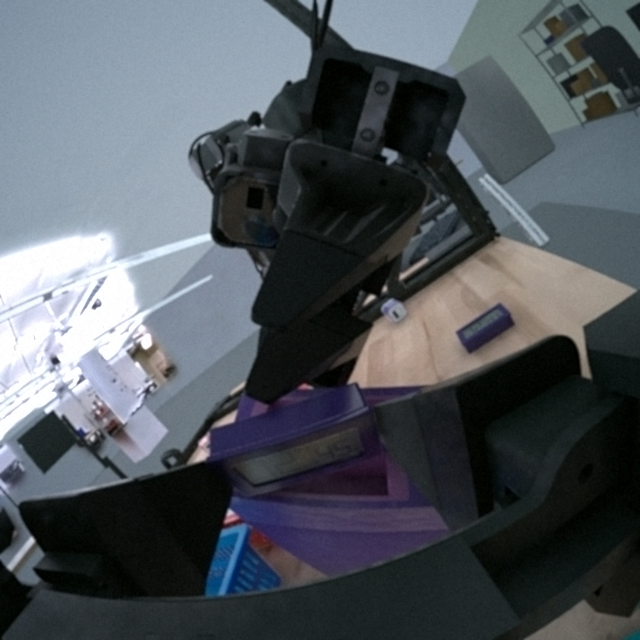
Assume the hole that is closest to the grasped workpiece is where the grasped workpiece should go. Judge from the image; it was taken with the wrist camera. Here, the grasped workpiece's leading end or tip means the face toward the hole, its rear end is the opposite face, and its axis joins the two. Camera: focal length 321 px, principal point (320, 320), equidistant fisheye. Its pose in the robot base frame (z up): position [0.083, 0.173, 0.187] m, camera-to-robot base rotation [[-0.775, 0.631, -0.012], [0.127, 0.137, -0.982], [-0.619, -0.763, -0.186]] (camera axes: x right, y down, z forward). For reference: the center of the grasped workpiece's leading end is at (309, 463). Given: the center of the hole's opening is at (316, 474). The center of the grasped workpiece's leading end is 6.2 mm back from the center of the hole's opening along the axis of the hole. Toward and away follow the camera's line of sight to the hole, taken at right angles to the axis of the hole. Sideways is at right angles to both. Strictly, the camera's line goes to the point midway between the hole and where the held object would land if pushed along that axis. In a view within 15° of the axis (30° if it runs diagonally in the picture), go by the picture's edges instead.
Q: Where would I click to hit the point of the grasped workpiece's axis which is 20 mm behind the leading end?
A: (293, 440)
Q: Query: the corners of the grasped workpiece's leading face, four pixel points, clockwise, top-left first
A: (242, 466), (370, 426), (382, 455), (245, 497)
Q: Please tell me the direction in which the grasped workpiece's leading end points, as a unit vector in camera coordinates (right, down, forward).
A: [0.24, 0.75, 0.62]
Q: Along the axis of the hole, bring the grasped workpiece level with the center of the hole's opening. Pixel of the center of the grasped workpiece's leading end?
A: (312, 469)
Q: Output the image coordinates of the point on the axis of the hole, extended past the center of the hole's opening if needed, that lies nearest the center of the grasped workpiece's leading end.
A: (313, 468)
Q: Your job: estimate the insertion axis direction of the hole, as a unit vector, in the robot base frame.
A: [0.35, -0.48, -0.81]
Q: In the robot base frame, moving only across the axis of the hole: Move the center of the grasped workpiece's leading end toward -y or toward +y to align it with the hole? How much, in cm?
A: 0.25 cm +y
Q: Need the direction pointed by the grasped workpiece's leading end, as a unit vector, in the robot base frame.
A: [0.28, -0.47, -0.84]
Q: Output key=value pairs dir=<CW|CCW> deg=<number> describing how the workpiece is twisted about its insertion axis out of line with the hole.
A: dir=CCW deg=20.2
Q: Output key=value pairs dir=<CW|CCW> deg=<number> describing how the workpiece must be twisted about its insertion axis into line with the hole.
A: dir=CW deg=20.2
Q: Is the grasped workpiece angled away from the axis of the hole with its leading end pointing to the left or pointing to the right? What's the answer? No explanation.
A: Right
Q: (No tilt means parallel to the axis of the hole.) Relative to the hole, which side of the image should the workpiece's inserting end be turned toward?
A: Left
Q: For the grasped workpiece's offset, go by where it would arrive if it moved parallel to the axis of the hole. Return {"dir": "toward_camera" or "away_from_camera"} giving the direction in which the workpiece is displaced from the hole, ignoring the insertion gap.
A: {"dir": "away_from_camera"}
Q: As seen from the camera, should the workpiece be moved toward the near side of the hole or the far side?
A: near
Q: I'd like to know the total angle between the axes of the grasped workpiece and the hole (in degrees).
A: 4.6
